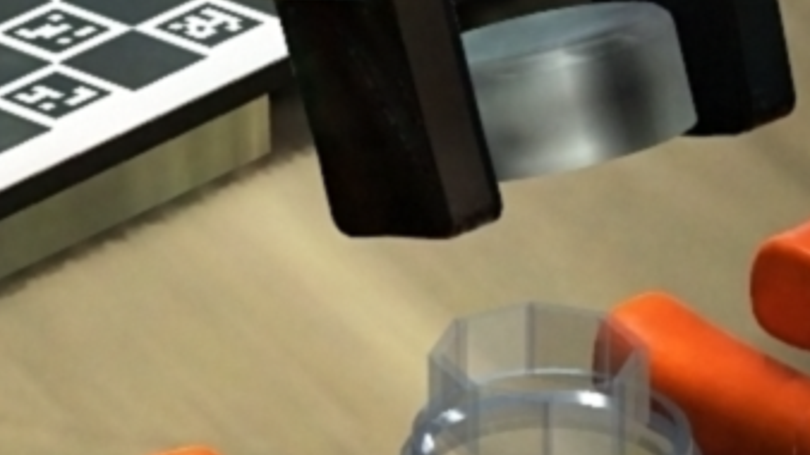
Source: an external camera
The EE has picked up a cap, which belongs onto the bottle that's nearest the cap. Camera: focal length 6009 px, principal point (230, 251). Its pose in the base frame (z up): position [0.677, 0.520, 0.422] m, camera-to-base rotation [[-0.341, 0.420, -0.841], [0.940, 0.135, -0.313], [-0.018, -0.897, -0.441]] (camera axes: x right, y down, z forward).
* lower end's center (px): (562, 146)
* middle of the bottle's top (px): (539, 351)
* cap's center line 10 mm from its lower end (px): (540, 46)
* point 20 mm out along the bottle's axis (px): (540, 167)
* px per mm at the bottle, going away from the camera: 4.7
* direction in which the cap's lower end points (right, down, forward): [0.22, 0.96, 0.17]
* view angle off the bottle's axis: 63°
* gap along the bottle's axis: 22.9 mm
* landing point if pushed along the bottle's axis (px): (561, 358)
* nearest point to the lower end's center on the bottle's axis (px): (540, 140)
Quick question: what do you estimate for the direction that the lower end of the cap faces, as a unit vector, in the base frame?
[0.18, 0.28, -0.94]
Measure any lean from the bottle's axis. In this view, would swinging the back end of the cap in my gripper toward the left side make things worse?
Yes
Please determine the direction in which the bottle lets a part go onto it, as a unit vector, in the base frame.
[0.00, 0.00, -1.00]
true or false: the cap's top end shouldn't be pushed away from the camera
true
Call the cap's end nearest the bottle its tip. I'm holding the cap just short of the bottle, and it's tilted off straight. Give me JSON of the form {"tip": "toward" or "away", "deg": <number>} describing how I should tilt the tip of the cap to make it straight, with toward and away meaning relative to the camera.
{"tip": "away", "deg": 15}
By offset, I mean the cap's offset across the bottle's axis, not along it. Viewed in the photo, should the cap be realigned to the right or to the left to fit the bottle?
Left
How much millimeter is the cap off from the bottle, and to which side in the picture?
2.1 mm to the right
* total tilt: 20°
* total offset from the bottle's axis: 2.6 mm
